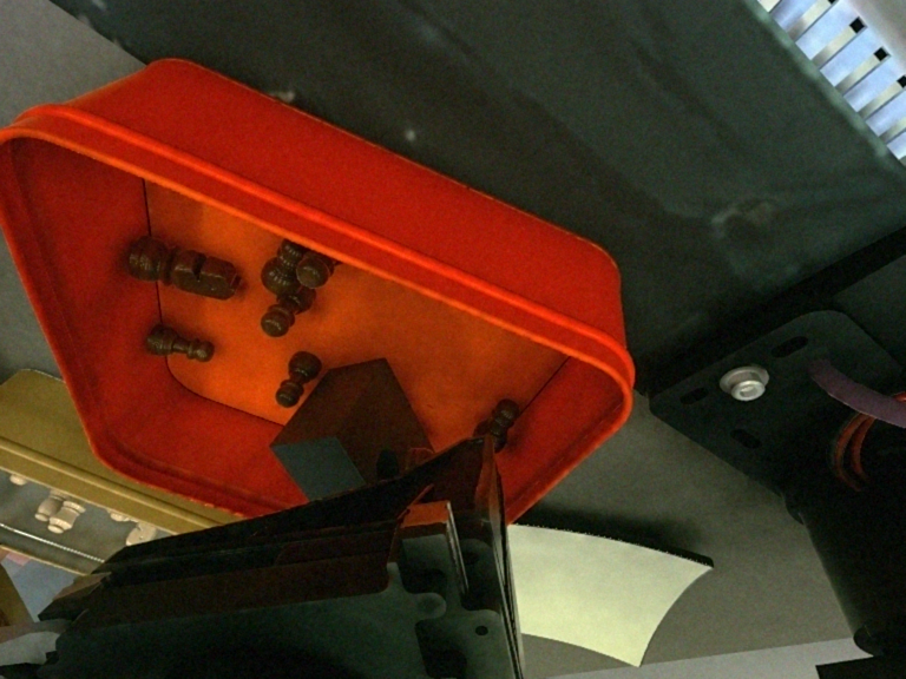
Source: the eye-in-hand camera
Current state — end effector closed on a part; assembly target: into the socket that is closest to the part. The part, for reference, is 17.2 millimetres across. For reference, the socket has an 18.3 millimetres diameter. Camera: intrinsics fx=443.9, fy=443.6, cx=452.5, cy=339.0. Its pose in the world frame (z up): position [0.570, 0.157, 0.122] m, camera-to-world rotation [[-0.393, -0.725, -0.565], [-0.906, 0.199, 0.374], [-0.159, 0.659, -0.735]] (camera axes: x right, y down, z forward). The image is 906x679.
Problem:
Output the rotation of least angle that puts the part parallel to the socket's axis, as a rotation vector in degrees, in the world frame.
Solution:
[-1, 0, 7]
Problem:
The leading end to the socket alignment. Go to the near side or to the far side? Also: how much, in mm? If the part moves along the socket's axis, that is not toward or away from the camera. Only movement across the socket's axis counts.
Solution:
0.3 mm to the far side
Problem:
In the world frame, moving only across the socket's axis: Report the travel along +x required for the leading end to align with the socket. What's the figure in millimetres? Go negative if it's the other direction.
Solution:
0.0
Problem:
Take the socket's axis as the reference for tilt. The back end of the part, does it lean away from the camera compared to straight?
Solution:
Yes
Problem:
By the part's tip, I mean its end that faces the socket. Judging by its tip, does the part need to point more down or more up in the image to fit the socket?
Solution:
down
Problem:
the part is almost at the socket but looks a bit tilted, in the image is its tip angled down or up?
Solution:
its tip is angled up.
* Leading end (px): [411, 468]
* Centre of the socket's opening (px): [388, 470]
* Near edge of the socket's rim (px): [376, 471]
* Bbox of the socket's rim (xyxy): [376, 449, 399, 491]
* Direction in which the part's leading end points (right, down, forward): [-0.95, 0.12, 0.29]
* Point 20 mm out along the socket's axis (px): [428, 466]
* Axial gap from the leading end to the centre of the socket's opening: 12.1 mm
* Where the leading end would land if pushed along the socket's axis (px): [387, 471]
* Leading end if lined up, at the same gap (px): [412, 467]
